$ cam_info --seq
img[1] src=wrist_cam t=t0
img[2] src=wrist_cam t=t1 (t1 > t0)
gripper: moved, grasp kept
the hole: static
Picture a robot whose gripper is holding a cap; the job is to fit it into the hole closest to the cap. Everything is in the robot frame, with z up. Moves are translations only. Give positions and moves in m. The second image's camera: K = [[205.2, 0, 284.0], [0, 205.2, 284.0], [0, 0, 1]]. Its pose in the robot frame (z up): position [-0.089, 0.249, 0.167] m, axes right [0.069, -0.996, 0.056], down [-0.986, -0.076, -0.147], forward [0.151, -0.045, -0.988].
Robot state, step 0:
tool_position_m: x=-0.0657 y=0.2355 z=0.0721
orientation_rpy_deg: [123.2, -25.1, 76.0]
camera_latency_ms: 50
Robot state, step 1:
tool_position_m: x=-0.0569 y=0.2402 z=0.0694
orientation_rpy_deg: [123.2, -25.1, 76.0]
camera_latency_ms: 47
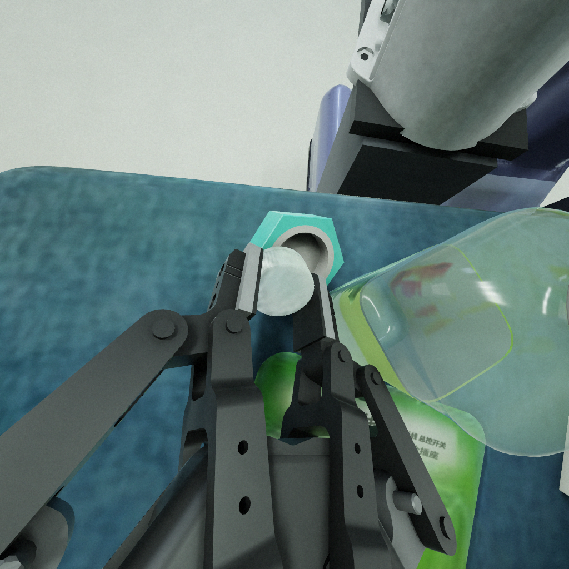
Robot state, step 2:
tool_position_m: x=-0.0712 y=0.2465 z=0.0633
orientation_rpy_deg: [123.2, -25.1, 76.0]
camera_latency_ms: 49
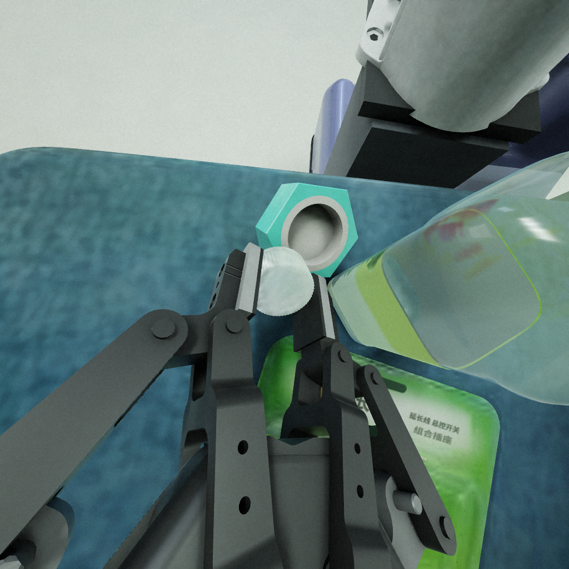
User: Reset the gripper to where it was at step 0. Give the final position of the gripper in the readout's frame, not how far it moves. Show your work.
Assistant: Now at x=-0.0712 y=0.2465 z=0.0633
Move by x=0.0055 y=-0.0110 z=0.0088
x: -0.0712 + 0.0055 = -0.0657
y: 0.2465 - 0.0110 = 0.2355
z: 0.0633 + 0.0088 = 0.0721
Final answer: x=-0.0657 y=0.2355 z=0.0721
